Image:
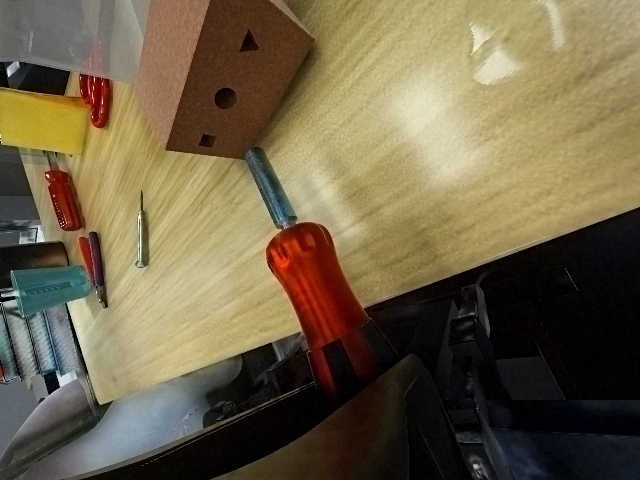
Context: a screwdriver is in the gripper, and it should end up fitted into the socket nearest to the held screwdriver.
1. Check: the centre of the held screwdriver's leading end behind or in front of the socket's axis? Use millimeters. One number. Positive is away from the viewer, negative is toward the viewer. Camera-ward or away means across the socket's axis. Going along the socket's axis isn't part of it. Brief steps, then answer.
Leading end at [254, 154], socket at [225, 98]
Gap along the axis ≈ 33.9 mm
Pushed straight in, it lands at [223, 106]
Its miss has a component of 5.0 px away from the viewer
Scale that way ≈ 1.8 px/mm
Offset = 5.0 / 1.8 = 2.8 mm
Answer: 2.8

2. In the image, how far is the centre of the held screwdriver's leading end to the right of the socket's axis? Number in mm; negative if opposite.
-3.0

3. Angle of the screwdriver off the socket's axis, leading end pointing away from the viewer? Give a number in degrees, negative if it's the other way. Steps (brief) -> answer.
If it were straight, the screwdriver would be seen about 53° from end-on
It's seen about 48° from end-on
Its rear end leans 53 - 48 = 5° toward the viewer, so its leading end points away from the viewer
Answer: 5

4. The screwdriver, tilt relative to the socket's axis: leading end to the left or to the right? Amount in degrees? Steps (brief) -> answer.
Leading end at [254, 154]
50 mm back along its center line: [296, 242]
If it were straight, that would be at [308, 238]
The difference has a component of 11.9 px to the left
At about 2.33 px/mm, that's 11.9 / 2.33 = 5.1 mm
Its rear end leans asin(5.1 / 50) = 6° that way, so its leading end points to the right
Answer: 6° right

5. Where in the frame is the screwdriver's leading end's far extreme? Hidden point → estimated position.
[258, 161]

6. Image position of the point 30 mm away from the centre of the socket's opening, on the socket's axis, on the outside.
[253, 142]
